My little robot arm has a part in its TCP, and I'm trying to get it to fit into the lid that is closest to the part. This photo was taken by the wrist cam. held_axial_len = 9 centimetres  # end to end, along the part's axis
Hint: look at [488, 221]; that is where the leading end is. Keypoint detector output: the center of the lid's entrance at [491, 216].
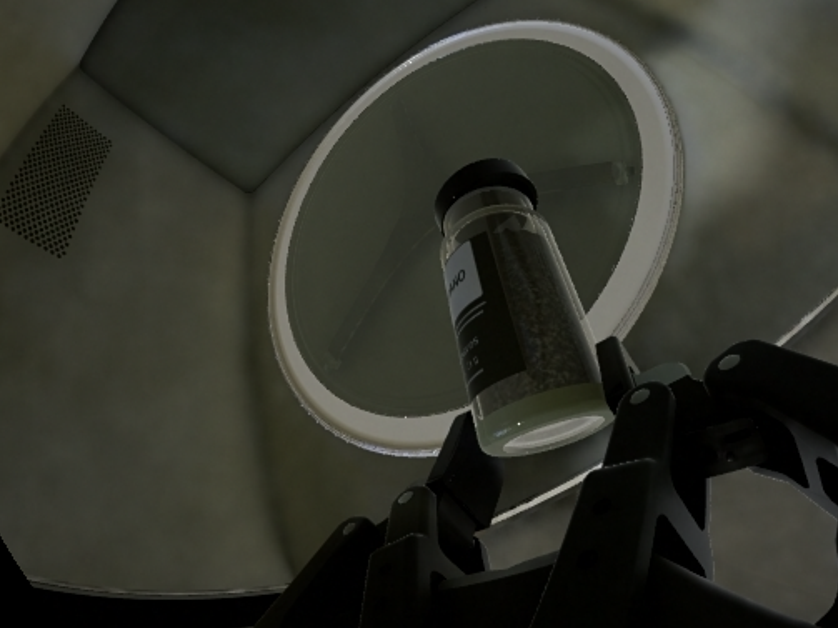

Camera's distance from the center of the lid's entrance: 17.6 cm
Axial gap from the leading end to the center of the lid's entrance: 5.7 mm
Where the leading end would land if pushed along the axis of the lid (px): [483, 212]

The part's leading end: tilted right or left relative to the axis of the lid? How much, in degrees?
Right, 11°

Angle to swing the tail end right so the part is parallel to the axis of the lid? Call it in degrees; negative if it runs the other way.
+11

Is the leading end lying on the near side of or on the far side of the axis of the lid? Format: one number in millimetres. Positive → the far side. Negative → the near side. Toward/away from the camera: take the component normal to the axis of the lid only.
-4.4

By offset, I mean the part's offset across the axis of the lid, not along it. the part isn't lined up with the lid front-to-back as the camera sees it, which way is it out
forward, toward the camera
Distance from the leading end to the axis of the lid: 4.9 mm
